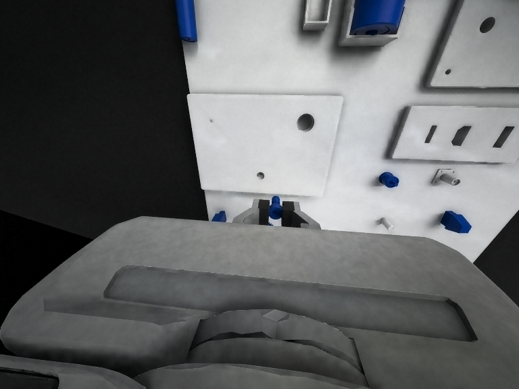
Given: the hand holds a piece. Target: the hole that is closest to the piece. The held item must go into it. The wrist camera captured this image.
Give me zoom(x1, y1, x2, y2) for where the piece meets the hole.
zoom(220, 130, 320, 230)
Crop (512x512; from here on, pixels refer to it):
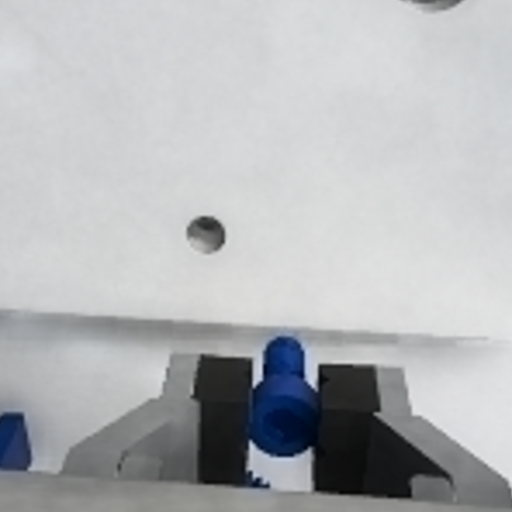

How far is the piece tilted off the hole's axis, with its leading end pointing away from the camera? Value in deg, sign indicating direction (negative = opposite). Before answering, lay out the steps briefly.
Leading end at (284, 354)
20 mm back along its center line: (283, 403)
If it were straight, that would be at (282, 408)
The difference has a component of 5.2 px nearer to the camera
At about 4.72 px/mm, that's 5.2 / 4.72 = 1.1 mm
Its back end leans asin(1.1 / 20) = 3° that way, so its leading end points further from the camera
Answer: 3

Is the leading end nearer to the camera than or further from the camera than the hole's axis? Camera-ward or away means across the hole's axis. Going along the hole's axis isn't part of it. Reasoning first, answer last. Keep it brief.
Leading end at (284, 354), hole at (205, 235)
Gap along the axis ≈ 34.0 mm
Pushed straight in, it lands at (286, 283)
Its miss has a component of 37.0 px further from the camera
Scale that way ≈ 3.97 px/mm
Offset = 37.0 / 3.97 = 9.3 mm
Answer: further

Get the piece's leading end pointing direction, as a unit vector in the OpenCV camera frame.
[0.10, -0.41, 0.91]
